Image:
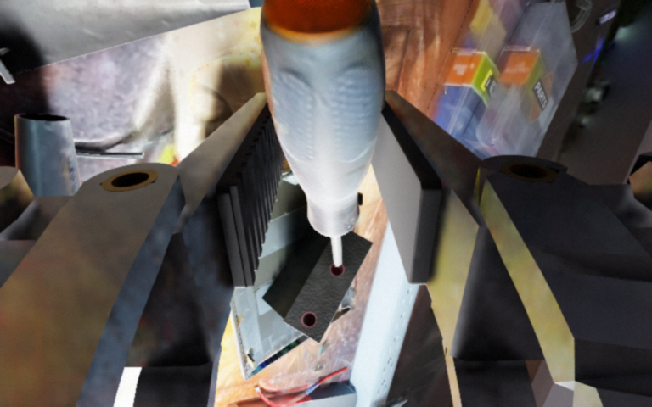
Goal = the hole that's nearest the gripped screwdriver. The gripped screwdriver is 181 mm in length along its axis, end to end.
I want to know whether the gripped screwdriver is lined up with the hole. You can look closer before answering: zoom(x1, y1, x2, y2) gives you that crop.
zoom(290, 230, 390, 330)
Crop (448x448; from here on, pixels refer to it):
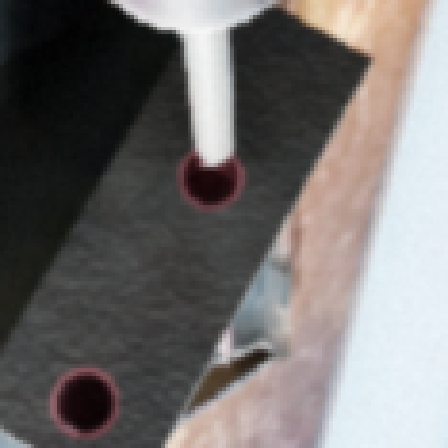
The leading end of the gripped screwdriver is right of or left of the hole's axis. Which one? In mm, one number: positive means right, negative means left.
0.6
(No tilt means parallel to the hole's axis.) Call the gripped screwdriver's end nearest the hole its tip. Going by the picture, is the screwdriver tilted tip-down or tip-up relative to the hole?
tip-down
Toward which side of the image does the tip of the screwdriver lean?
Right
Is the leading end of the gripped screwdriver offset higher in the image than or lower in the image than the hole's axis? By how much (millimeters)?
Higher, 2.2 mm
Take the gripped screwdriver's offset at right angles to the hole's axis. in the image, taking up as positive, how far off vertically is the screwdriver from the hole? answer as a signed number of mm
+2.2 mm
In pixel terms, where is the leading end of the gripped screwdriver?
(216, 160)
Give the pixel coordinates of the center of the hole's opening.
(211, 177)
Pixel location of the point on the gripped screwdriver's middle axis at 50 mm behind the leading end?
(210, 37)
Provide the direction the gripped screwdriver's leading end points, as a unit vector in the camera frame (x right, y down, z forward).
[0.04, 0.45, 0.89]
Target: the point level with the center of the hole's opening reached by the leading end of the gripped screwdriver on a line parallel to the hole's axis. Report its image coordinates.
(215, 162)
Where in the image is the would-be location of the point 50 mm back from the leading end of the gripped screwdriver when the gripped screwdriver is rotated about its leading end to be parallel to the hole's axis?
(237, 91)
